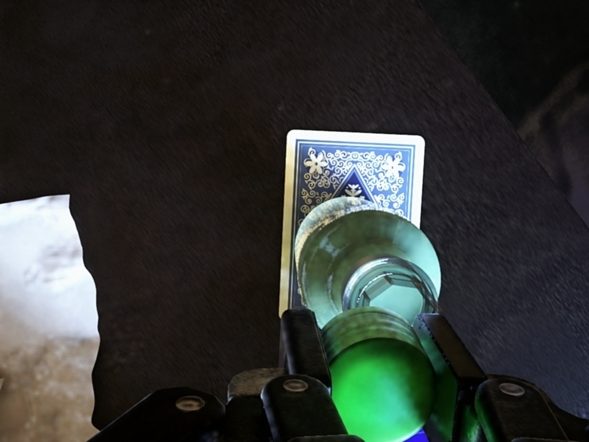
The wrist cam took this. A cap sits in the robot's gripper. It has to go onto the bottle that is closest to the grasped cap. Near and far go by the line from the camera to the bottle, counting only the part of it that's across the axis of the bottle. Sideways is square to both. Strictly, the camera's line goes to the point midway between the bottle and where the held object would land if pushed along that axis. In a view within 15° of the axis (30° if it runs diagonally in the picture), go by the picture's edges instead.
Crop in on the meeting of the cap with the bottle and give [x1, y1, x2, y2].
[270, 152, 560, 442]
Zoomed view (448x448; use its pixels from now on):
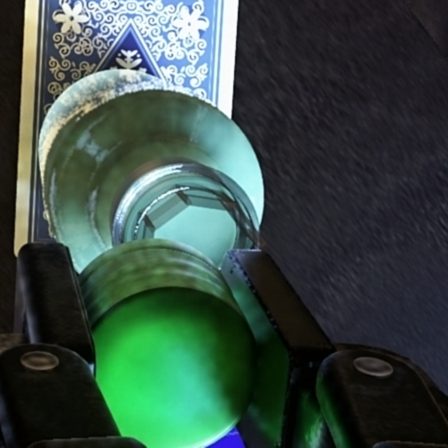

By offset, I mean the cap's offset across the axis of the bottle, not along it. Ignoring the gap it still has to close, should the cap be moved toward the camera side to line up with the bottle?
Yes

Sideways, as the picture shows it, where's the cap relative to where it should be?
Too far left

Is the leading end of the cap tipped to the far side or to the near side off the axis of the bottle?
near side

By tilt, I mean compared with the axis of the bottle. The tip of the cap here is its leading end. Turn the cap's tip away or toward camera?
away
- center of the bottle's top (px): (203, 259)
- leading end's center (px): (148, 317)
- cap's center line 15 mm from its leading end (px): (164, 365)
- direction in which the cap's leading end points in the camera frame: [-0.05, -0.25, 0.97]
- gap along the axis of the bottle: 8 mm
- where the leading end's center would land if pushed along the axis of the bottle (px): (142, 303)
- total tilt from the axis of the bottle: 10 degrees
